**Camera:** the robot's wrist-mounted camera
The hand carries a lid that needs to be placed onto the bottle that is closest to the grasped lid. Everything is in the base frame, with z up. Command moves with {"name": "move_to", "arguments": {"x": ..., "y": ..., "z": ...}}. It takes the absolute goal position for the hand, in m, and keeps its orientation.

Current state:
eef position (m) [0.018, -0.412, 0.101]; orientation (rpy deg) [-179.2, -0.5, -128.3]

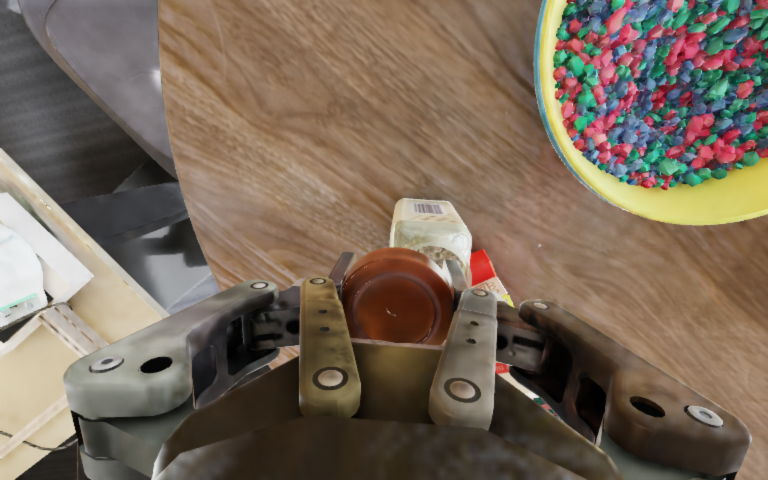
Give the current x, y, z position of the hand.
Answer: [0.018, -0.412, 0.101]
